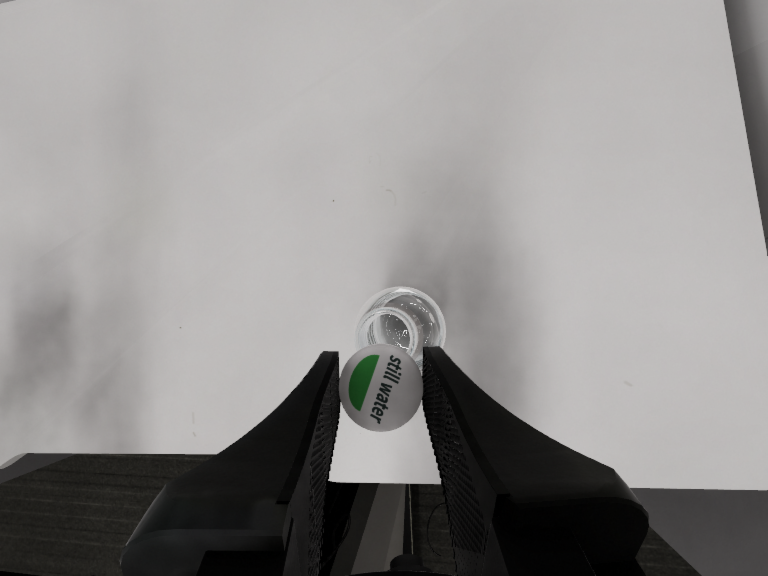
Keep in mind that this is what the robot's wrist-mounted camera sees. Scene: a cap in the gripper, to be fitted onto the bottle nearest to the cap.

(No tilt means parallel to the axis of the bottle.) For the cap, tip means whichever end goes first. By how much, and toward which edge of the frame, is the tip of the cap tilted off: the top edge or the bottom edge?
5° toward the bottom edge

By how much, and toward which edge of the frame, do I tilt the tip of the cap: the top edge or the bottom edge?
5° toward the top edge

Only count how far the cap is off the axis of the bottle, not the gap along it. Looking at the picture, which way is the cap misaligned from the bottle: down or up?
Down

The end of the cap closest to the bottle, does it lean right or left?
It leans left.
